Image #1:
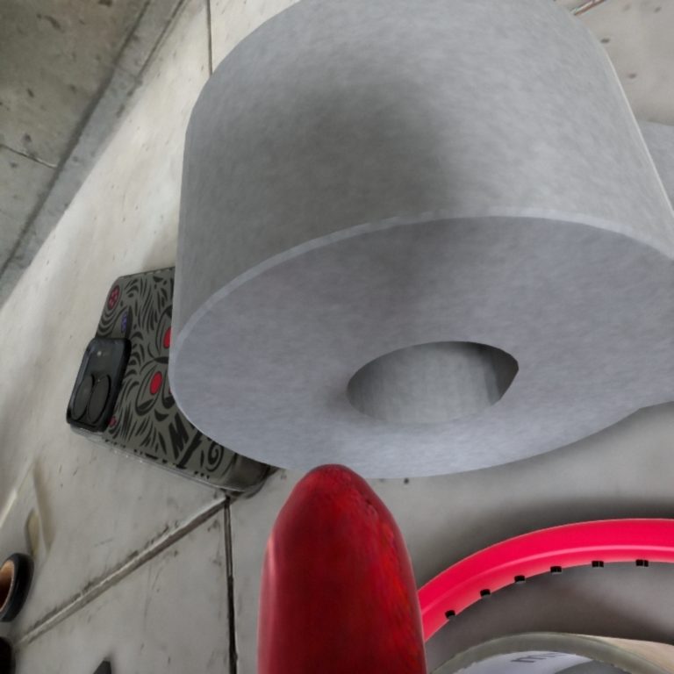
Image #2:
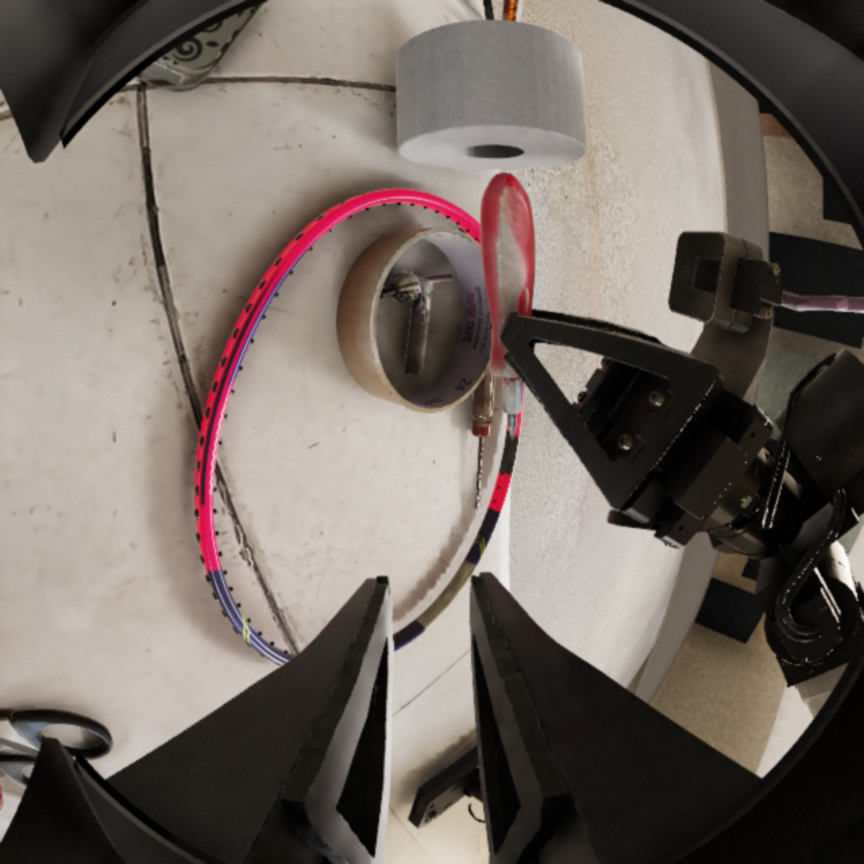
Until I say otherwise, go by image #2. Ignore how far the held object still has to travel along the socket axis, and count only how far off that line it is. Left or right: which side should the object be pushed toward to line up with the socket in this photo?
left
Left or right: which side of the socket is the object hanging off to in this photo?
right
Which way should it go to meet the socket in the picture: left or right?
Left
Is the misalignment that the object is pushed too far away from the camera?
No
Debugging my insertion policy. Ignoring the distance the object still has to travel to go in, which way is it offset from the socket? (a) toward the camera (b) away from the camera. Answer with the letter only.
a
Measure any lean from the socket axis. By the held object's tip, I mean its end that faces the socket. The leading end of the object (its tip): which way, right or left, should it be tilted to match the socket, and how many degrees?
Right, 3°
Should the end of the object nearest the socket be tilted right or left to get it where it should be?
right
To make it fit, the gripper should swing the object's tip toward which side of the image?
Right
